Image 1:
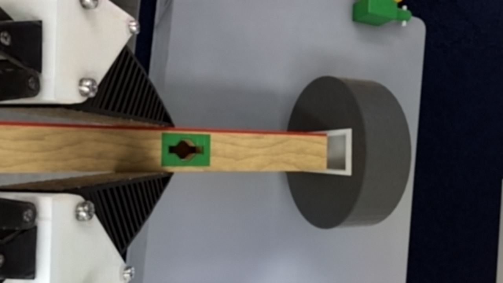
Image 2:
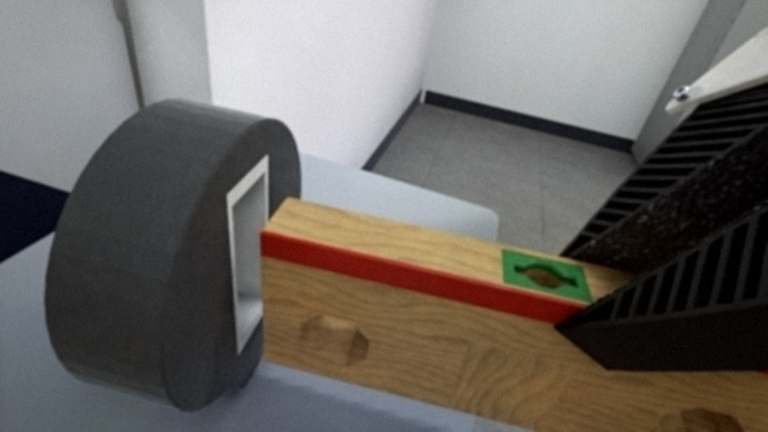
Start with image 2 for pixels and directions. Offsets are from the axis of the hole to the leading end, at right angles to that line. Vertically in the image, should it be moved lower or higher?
Higher
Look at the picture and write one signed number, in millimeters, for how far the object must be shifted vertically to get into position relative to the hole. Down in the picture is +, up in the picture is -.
-6.3 mm
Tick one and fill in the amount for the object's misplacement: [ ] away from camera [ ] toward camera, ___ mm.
Away from camera, 6.1 mm
